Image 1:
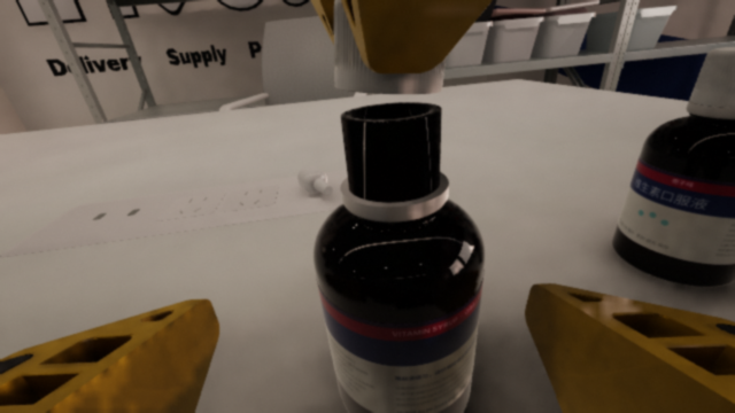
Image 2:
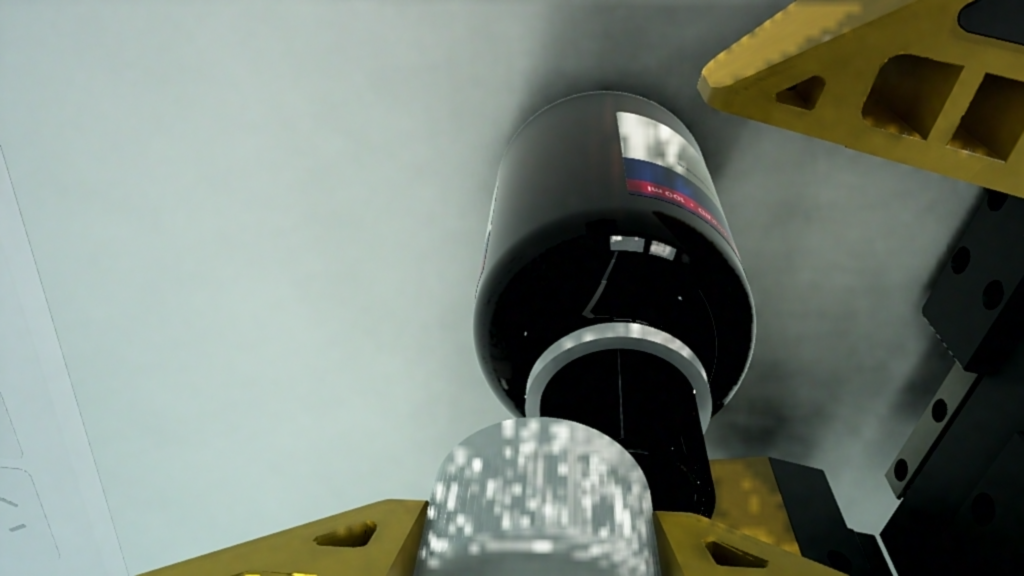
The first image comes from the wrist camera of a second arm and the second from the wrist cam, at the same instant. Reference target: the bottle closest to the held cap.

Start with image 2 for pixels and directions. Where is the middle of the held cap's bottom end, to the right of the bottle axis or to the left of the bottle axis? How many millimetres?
Left, 11 mm

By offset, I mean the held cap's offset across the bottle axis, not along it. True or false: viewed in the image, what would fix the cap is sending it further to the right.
True

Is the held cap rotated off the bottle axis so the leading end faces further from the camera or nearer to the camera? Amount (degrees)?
Further, 6 degrees

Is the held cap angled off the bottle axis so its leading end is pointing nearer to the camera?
No

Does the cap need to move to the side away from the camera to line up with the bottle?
Yes

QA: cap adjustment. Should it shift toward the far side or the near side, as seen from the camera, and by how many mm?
Far side, 4 mm
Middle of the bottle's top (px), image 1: [390, 111]
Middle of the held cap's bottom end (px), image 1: [388, 88]
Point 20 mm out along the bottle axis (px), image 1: [385, 9]
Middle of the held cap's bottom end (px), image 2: [540, 505]
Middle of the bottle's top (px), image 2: [624, 503]
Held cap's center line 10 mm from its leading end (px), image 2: [537, 566]
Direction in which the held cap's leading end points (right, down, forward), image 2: [0.06, -0.45, 0.89]
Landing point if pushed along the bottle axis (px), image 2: [541, 483]
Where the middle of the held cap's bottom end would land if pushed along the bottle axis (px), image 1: [388, 103]
